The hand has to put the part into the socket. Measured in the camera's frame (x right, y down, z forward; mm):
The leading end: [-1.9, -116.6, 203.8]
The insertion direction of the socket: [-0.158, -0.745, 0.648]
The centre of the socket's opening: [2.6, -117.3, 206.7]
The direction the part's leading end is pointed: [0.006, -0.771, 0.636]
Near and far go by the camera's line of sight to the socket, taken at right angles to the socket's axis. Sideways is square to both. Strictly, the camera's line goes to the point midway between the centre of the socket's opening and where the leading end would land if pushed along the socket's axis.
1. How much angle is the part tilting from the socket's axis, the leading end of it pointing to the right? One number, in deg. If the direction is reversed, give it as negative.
9

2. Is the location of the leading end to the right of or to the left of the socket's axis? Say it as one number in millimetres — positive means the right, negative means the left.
-3.7

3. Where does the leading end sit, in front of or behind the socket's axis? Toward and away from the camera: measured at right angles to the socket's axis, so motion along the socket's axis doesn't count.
In front
